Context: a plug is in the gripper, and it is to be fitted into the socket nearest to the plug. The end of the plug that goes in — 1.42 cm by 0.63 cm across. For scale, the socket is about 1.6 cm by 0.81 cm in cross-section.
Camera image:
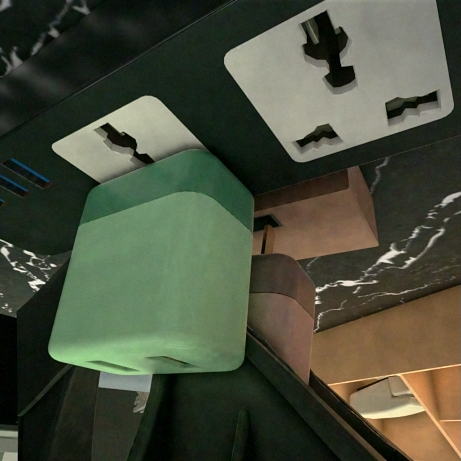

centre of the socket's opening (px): [253, 225]
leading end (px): [253, 229]
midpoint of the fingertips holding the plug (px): [251, 320]
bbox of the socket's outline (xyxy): [228, 214, 279, 234]
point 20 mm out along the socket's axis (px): [251, 278]
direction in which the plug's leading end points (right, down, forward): [0.16, -0.86, 0.48]
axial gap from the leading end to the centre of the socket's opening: 1.6 mm
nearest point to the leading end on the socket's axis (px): [253, 229]
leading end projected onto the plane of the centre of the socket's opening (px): [253, 225]

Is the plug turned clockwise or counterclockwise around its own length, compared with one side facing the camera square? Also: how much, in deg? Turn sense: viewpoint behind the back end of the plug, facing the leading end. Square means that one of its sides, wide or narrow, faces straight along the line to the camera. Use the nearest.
counterclockwise, 30 degrees

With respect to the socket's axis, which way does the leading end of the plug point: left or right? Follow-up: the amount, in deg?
right, 6 degrees

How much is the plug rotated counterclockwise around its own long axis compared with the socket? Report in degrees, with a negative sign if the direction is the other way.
-2

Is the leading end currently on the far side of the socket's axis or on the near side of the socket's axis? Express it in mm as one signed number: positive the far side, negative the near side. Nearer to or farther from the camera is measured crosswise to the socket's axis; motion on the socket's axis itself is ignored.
-0.1
